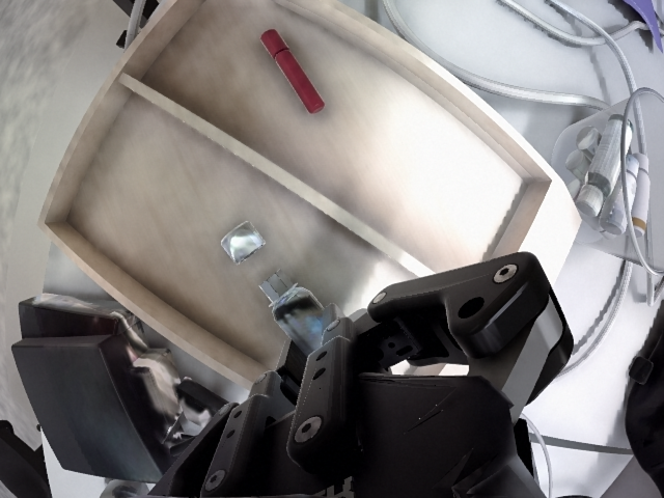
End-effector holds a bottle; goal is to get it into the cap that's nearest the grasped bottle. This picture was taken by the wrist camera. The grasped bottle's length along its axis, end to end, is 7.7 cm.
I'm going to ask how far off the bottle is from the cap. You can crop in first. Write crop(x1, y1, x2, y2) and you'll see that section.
crop(190, 200, 350, 360)
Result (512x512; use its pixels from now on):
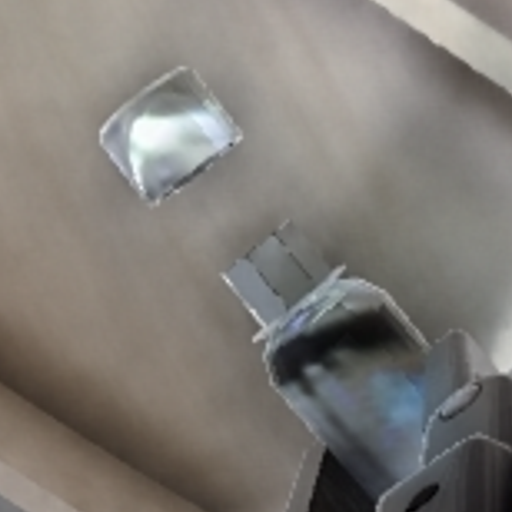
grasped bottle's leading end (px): (255, 247)
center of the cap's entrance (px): (196, 171)
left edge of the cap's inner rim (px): (156, 202)
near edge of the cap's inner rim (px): (194, 168)
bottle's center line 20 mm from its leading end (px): (341, 352)
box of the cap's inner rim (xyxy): [156, 140, 236, 202]
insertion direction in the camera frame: [-0.61, -0.79, -0.08]
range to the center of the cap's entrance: 14.9 cm
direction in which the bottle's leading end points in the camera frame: [-0.62, -0.78, -0.06]
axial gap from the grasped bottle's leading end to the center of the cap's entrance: 14 mm
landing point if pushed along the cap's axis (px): (195, 170)

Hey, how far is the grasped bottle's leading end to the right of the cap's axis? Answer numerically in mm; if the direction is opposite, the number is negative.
0

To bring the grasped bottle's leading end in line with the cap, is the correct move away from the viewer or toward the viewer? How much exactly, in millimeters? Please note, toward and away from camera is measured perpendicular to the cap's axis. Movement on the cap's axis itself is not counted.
Can't tell exactly from this view: probably between 8 mm toward and 23 mm away. I'd look again from closer, or from another side.

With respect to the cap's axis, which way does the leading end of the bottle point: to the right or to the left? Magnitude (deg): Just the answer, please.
0°
